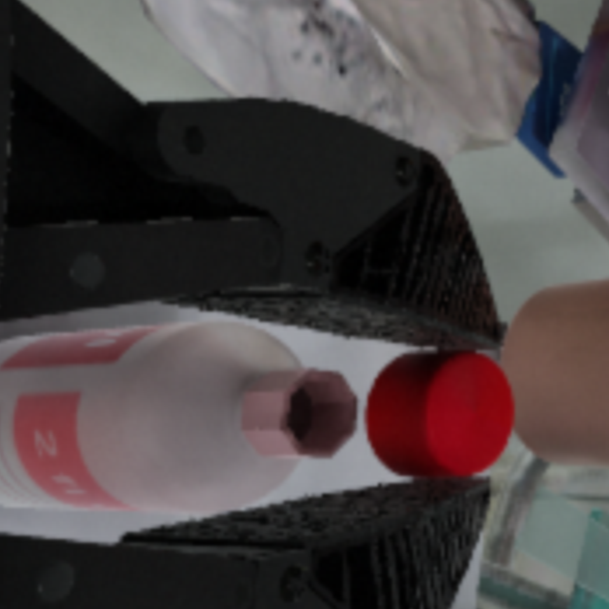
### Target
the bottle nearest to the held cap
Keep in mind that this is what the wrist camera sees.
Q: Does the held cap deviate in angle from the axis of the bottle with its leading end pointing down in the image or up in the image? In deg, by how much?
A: 0°
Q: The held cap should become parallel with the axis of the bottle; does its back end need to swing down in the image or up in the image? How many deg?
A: 0°
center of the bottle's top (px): (321, 413)
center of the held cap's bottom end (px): (412, 414)
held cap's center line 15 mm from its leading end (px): (472, 413)
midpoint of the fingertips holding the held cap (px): (473, 413)
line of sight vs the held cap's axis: 43°
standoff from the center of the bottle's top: 27.3 mm
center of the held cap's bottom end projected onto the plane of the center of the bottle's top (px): (312, 416)
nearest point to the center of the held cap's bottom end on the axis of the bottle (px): (421, 410)
